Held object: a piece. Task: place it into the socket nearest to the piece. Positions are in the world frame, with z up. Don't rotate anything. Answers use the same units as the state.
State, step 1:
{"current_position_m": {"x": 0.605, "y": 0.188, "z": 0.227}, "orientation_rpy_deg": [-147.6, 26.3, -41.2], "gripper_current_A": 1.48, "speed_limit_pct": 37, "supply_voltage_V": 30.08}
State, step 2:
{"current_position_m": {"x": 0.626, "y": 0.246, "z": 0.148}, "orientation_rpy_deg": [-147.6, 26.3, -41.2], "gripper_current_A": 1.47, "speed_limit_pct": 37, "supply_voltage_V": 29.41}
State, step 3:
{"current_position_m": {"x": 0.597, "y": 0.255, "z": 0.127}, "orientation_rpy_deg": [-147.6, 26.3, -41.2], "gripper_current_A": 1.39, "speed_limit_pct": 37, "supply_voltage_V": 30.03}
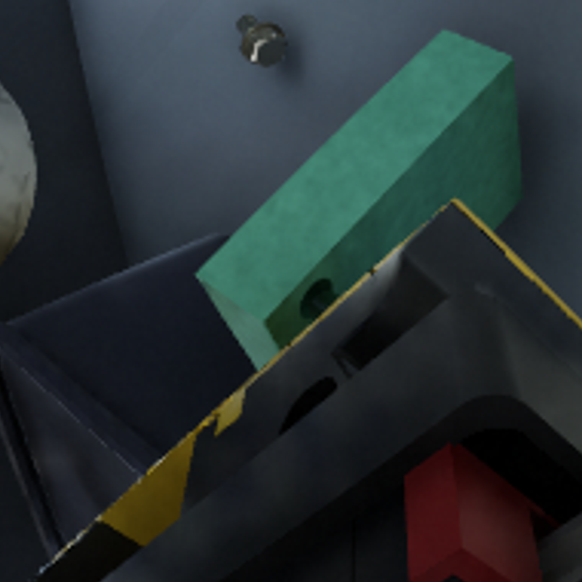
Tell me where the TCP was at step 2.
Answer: {"x": 0.626, "y": 0.246, "z": 0.148}
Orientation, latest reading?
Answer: [-147.6, 26.3, -41.2]
